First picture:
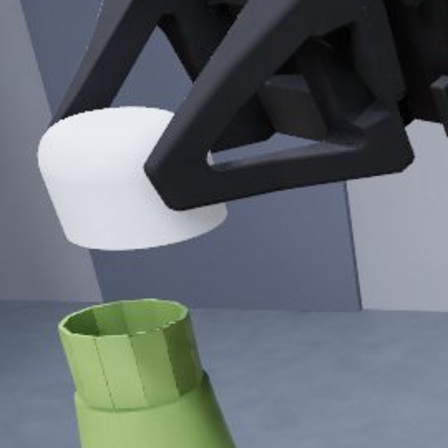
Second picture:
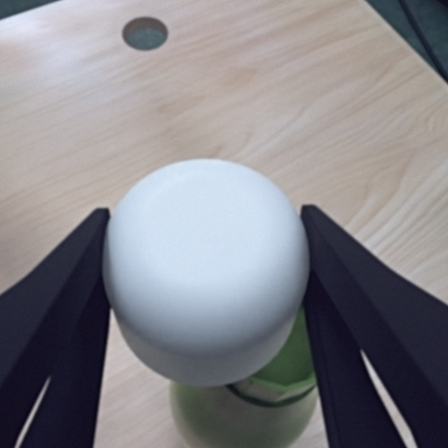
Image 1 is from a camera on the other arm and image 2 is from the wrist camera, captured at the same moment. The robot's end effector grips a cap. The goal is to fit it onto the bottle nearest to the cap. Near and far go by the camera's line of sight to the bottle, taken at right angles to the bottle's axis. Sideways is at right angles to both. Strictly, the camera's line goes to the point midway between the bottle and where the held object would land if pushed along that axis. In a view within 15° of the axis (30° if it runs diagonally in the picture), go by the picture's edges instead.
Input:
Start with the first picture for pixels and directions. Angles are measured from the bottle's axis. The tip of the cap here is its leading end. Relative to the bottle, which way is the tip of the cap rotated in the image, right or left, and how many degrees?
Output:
Right, 5 degrees

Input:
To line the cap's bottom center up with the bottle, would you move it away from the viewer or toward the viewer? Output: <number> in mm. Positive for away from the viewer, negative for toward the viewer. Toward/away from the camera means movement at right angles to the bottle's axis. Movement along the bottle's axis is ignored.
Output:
20

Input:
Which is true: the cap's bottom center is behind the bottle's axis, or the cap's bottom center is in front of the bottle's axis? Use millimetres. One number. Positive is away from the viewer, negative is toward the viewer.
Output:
-20

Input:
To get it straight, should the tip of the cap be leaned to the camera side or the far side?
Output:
Lean it 5° to the camera side.

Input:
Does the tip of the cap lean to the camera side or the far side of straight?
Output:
It leans to the far side, by 5°.

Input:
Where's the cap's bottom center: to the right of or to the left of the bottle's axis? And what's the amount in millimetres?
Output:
13 mm right

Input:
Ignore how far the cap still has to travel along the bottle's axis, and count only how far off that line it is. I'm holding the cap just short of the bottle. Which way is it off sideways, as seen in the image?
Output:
Right.
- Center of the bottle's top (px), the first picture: [125, 317]
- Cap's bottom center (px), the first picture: [149, 222]
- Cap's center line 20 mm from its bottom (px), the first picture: [126, 155]
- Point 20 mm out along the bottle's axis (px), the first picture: [109, 258]
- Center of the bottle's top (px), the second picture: [280, 321]
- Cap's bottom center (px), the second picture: [205, 289]
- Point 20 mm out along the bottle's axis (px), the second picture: [292, 303]
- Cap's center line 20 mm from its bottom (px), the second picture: [206, 250]
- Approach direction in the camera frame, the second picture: [-0.05, 0.53, 0.85]
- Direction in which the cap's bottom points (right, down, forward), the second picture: [-0.02, 0.63, 0.78]
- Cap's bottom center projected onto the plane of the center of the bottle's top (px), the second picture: [199, 325]
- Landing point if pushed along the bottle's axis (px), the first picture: [175, 330]

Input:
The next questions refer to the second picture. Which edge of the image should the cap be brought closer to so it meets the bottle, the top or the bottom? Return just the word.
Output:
top

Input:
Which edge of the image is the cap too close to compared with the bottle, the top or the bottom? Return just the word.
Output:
bottom
